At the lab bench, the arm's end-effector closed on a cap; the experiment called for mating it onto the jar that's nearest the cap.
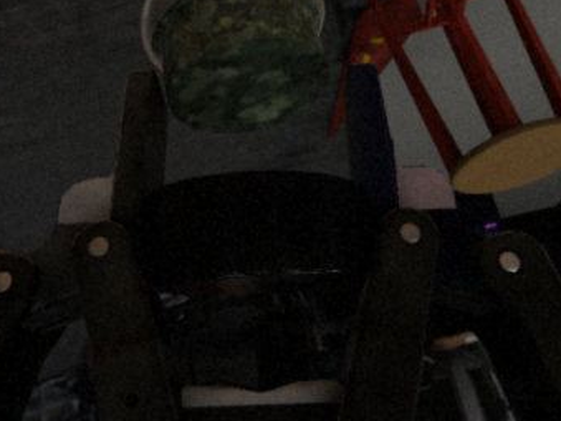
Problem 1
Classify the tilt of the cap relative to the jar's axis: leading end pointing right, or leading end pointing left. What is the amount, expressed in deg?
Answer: right, 10°
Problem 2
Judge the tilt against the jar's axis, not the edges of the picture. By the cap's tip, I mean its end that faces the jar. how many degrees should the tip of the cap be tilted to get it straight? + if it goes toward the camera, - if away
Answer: -10°
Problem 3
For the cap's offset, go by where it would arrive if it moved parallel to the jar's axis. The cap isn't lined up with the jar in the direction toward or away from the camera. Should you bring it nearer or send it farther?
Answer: Nearer
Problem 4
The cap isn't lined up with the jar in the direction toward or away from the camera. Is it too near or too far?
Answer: Too far
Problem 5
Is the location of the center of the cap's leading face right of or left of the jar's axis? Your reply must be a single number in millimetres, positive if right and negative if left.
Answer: -4
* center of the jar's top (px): [249, 90]
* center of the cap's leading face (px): [255, 198]
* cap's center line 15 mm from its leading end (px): [257, 264]
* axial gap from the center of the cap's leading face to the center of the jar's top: 28 mm
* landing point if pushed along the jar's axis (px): [233, 97]
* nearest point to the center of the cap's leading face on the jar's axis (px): [273, 191]
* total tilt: 14°
